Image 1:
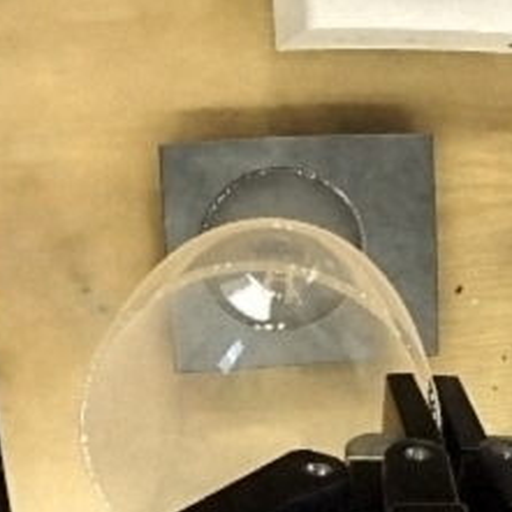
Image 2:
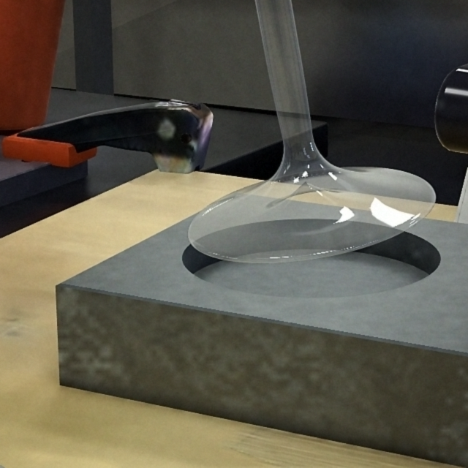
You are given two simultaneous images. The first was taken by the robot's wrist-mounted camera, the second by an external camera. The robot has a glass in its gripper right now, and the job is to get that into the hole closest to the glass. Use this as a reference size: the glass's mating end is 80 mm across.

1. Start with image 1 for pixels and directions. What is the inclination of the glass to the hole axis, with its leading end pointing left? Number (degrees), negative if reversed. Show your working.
Leading end at (283, 250)
50 mm back along its center line: (279, 274)
If it were straight, that would be at (293, 259)
The difference has a component of 13.7 px left
At about 2.4 px/mm, that's 13.7 / 2.4 = 5.7 mm
Its back end leans asin(5.7 / 50) = 7° that way, so its leading end points right
=> -7
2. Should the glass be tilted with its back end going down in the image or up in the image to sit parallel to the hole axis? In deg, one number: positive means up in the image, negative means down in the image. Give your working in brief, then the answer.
Leading end at (283, 250)
50 mm back along its center line: (279, 274)
If it were straight, that would be at (293, 259)
The difference has a component of 15.3 px down in the image
At about 2.39 px/mm, that's 15.3 / 2.39 = 6.4 mm
Its back end leans asin(6.4 / 50) = 7° that way, so its leading end points up in the image
=> +7
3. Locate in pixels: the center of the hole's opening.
(280, 249)
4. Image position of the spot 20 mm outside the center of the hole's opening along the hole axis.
(284, 252)
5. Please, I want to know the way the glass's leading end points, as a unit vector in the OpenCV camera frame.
[0.04, -0.32, 0.95]
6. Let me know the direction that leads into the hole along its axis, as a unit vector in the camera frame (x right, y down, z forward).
[-0.08, -0.20, 0.98]
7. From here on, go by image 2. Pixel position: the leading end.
(311, 216)
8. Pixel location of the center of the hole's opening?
(310, 255)
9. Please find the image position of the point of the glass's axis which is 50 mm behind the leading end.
(285, 65)
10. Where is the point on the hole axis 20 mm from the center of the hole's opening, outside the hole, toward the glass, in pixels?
(311, 195)
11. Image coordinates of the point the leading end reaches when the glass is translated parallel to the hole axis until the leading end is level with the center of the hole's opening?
(311, 255)
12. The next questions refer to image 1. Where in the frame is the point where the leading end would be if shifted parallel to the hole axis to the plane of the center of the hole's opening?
(280, 248)
